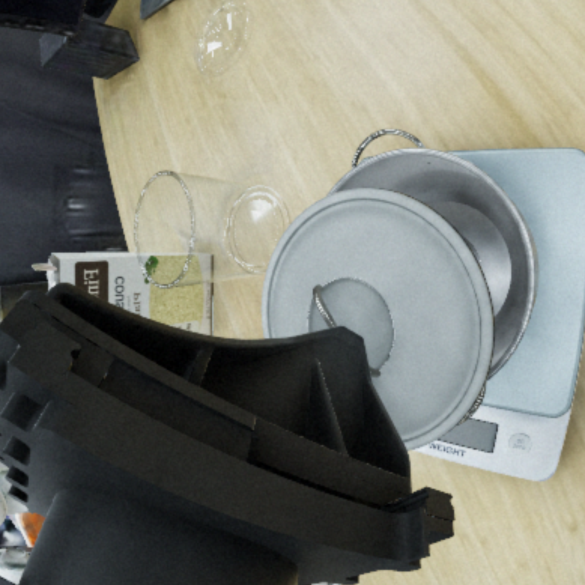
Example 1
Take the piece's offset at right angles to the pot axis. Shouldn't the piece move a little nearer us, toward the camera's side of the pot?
Yes

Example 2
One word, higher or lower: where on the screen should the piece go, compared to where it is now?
higher

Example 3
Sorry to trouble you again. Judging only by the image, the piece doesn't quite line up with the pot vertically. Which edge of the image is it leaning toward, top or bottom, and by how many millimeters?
Bottom, 16 mm

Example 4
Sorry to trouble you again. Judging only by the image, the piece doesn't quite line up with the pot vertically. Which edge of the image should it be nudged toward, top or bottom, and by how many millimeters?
Top, 16 mm
